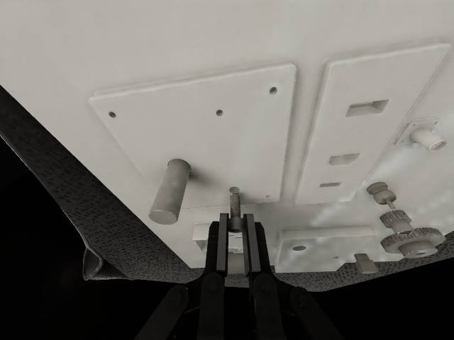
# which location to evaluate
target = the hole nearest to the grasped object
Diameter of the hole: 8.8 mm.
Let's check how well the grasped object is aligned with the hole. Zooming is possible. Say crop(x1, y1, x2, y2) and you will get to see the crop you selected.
crop(190, 150, 290, 250)
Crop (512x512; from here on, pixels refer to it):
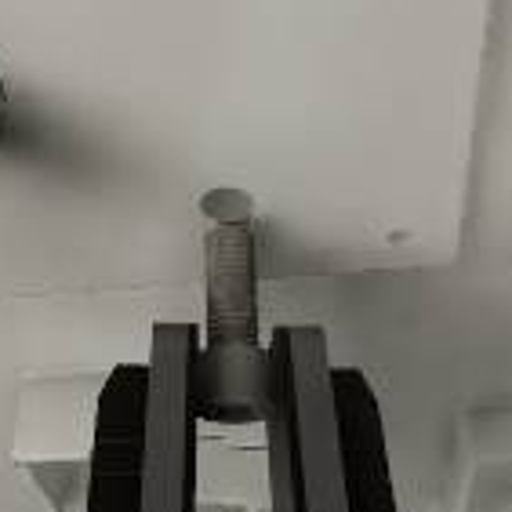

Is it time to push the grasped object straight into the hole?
No. Swing the grasped object's back end 9° nearer to the camera, pivoting on its leading end. Move the grasped object 2 mm nearer to the camera. Then guide it straight in.

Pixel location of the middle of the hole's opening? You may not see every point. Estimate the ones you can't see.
(227, 205)

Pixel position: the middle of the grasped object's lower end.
(229, 236)

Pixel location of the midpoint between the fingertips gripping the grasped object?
(234, 395)

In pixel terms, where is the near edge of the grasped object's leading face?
(228, 224)

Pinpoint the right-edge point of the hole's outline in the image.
(253, 204)

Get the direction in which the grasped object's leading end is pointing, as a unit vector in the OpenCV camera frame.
[0.00, -0.80, 0.60]

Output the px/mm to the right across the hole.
5.9

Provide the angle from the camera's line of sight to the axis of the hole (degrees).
51°

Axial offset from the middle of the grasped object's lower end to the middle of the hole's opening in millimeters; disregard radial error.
5 mm

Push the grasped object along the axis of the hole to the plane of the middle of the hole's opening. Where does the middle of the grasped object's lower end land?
(228, 212)

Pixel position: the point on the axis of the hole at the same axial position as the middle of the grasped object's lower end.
(228, 229)
